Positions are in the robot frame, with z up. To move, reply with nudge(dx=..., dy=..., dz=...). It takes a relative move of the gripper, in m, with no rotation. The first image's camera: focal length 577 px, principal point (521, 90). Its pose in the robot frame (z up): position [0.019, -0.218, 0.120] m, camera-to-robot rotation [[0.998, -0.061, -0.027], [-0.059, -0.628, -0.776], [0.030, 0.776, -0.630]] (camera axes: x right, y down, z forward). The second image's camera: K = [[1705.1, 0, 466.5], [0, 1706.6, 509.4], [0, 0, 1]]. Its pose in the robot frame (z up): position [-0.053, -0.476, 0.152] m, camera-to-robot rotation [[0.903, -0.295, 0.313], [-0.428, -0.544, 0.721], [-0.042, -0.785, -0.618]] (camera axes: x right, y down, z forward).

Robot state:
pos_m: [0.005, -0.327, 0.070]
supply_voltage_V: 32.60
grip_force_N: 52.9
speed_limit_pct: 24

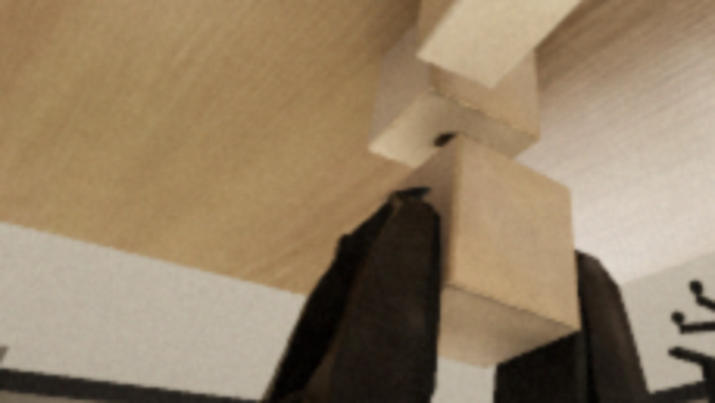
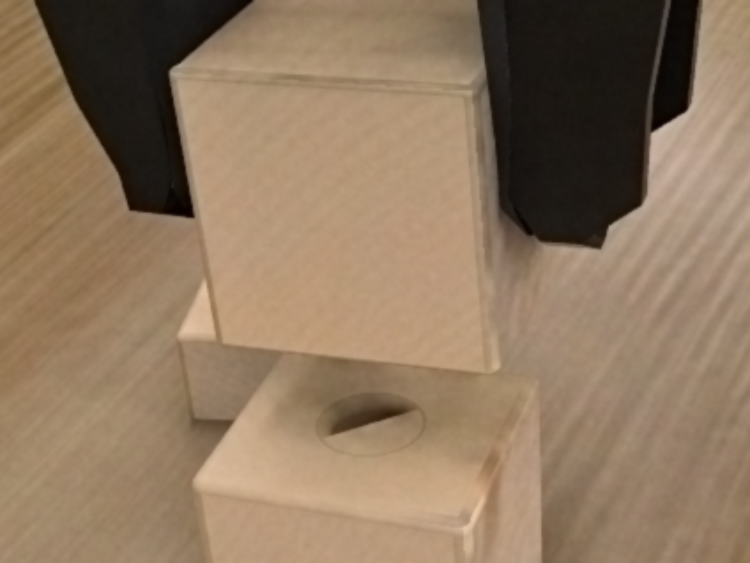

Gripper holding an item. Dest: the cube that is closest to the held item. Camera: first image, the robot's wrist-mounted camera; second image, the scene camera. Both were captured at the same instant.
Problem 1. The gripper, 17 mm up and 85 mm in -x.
nudge(dx=-0.085, dy=0.000, dz=0.017)
